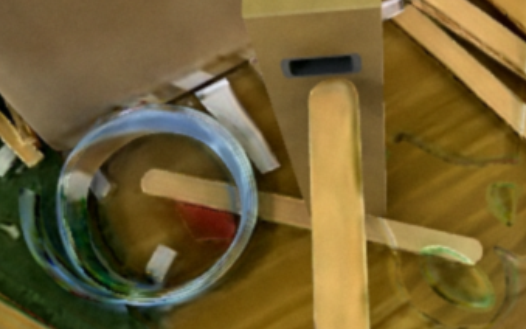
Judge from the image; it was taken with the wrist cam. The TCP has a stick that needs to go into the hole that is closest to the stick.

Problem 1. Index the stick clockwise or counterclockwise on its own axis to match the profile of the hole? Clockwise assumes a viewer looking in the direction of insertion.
Clockwise

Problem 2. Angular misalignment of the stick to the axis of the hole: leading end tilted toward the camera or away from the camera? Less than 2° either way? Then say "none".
none

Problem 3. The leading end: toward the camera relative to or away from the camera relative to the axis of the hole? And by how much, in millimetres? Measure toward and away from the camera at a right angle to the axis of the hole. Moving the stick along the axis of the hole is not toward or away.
Toward, 0.5 mm

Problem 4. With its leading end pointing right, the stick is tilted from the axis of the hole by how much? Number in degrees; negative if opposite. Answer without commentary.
-0.3
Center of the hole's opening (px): (321, 66)
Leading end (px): (332, 79)
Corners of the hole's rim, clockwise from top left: (287, 60), (352, 55), (354, 71), (291, 76)
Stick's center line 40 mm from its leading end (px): (340, 276)
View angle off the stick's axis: 54.4°
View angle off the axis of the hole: 52.9°
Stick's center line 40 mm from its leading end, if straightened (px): (338, 276)
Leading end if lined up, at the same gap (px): (321, 81)
